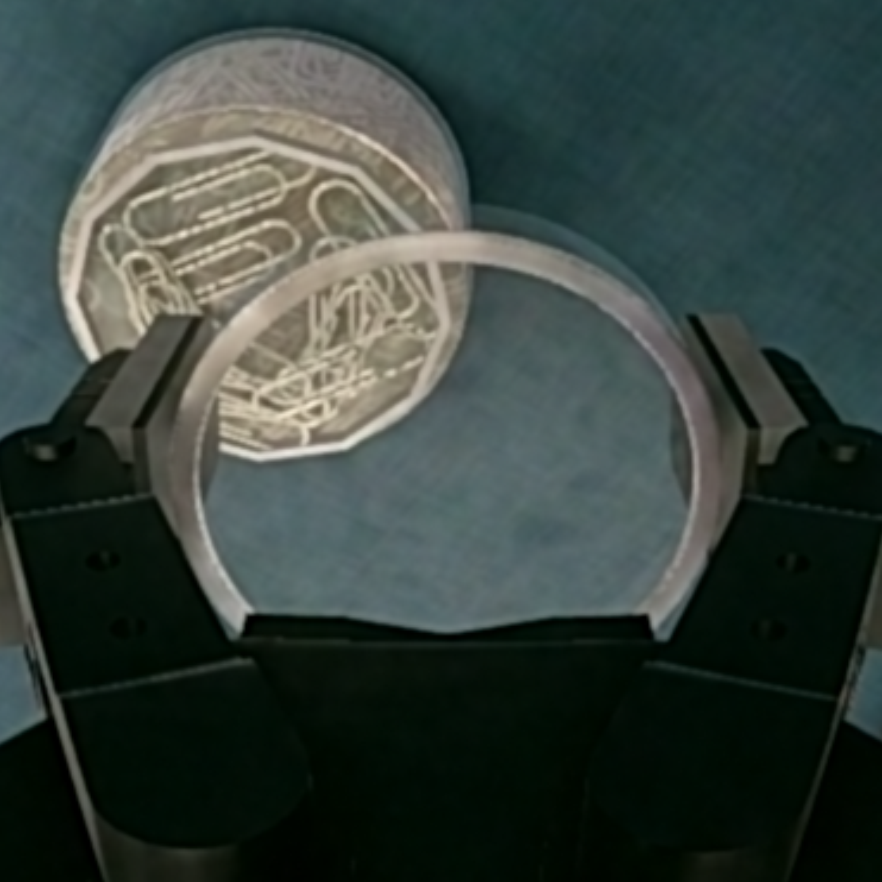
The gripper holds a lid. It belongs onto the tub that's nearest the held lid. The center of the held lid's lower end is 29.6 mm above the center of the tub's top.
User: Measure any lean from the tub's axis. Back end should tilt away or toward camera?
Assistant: away

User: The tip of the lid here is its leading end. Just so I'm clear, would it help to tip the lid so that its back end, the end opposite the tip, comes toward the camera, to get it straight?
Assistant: No

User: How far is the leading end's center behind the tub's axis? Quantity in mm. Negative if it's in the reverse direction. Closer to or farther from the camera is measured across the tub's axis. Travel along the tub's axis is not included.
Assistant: -3.5

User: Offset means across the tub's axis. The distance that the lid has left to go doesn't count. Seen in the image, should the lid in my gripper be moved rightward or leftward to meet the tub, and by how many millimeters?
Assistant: Leftward, 26.2 mm

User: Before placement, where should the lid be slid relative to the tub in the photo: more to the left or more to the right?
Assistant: It should be slid more to the left.

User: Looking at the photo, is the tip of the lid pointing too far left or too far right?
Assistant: It's pointing too far right.

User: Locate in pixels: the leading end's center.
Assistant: (446,451)

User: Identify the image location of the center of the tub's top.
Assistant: (255,312)

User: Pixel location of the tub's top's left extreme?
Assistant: (66,288)

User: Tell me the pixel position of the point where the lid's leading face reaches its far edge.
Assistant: (412,654)

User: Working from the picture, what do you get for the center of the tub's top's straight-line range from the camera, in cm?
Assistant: 16.8 cm

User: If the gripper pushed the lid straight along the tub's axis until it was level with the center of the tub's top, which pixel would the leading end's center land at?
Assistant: (444,312)
